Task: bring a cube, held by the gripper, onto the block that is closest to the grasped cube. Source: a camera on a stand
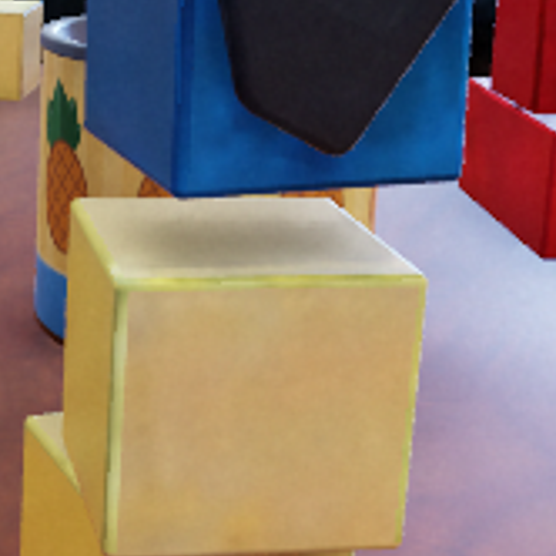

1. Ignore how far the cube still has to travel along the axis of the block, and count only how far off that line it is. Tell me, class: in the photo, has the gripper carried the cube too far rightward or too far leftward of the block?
It has carried it too far rightward.
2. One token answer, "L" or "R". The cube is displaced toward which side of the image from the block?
R
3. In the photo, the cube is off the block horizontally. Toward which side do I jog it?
The left side
